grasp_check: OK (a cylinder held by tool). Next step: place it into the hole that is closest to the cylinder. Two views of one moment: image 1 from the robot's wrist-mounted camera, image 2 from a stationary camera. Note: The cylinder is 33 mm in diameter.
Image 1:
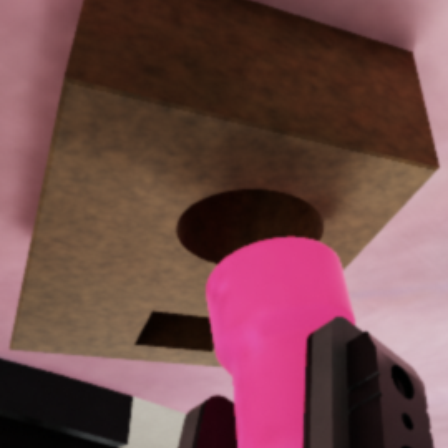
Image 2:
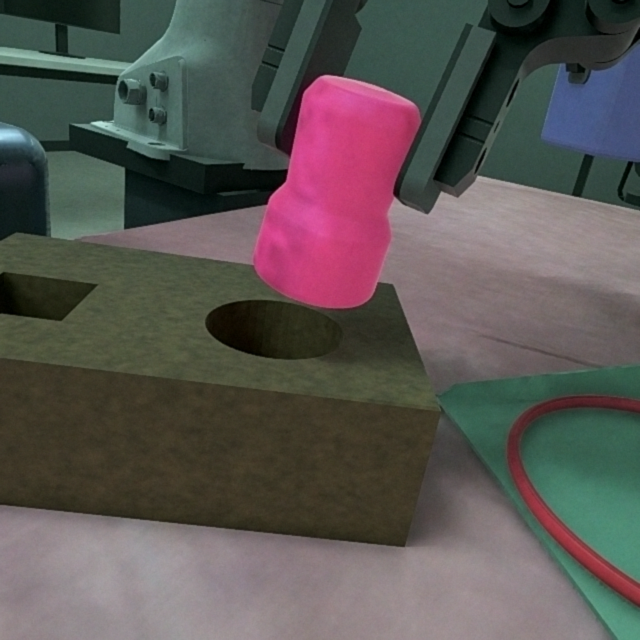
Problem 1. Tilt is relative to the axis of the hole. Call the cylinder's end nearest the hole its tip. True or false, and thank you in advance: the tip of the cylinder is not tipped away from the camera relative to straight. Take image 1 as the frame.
False

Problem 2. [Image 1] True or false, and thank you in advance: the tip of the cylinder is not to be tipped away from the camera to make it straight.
True

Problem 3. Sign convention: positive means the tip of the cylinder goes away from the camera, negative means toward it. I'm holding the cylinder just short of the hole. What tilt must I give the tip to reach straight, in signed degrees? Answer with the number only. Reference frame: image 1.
-5

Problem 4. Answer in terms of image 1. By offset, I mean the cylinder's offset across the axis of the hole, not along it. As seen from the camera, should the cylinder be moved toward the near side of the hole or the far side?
far

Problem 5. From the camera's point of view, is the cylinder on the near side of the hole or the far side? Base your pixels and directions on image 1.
The near side.

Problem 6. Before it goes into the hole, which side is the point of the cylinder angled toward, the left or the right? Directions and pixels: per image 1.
It's angled toward the left.

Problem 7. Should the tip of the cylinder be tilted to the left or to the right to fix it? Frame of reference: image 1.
The tip should be tilted to the right.

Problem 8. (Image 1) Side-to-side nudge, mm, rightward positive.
-5.5 mm
